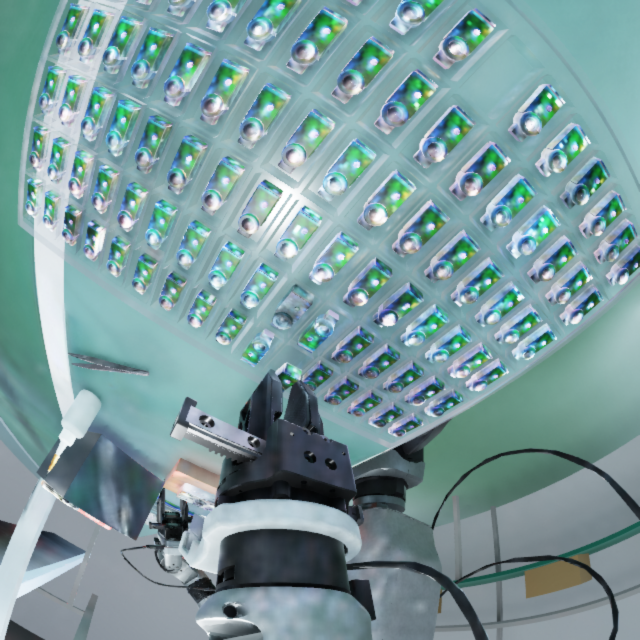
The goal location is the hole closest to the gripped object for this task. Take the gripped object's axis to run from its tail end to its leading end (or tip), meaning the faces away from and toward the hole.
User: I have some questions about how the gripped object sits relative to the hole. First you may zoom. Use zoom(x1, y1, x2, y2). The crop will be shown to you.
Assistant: zoom(230, 330, 340, 440)
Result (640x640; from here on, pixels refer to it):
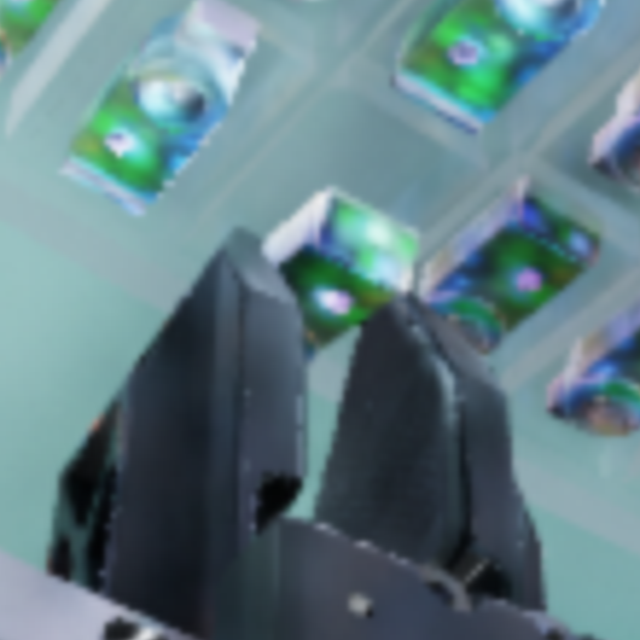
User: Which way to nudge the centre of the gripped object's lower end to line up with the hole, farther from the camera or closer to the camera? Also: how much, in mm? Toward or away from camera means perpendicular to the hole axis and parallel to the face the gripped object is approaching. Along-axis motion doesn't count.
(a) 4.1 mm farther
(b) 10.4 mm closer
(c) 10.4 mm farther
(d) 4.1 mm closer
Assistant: a
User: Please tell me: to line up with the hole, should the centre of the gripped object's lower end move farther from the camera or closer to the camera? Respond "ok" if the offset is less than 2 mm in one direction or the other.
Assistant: farther
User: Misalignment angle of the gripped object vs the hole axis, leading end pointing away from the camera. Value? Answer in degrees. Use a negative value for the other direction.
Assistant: -7
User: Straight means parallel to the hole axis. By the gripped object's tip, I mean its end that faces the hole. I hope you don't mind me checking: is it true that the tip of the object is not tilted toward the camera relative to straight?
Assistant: No
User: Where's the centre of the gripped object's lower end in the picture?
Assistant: (307, 266)
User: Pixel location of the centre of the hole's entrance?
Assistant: (325, 213)
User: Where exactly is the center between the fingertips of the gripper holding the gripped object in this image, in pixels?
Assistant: (312, 273)
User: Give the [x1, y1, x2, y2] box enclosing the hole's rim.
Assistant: [175, 80, 490, 327]
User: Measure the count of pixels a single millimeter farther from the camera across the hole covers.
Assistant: 5.3
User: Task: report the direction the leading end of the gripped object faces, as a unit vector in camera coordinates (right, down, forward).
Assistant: [0.15, -0.71, 0.68]
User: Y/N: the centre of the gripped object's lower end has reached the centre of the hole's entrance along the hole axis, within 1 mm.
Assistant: no
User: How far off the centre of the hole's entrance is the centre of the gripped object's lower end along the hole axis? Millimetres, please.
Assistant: 11.9 mm
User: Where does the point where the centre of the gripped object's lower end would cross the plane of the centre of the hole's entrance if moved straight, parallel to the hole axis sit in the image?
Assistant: (328, 192)
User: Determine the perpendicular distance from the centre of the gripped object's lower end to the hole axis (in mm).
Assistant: 4.1
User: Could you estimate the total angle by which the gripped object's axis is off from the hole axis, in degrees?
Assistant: 7
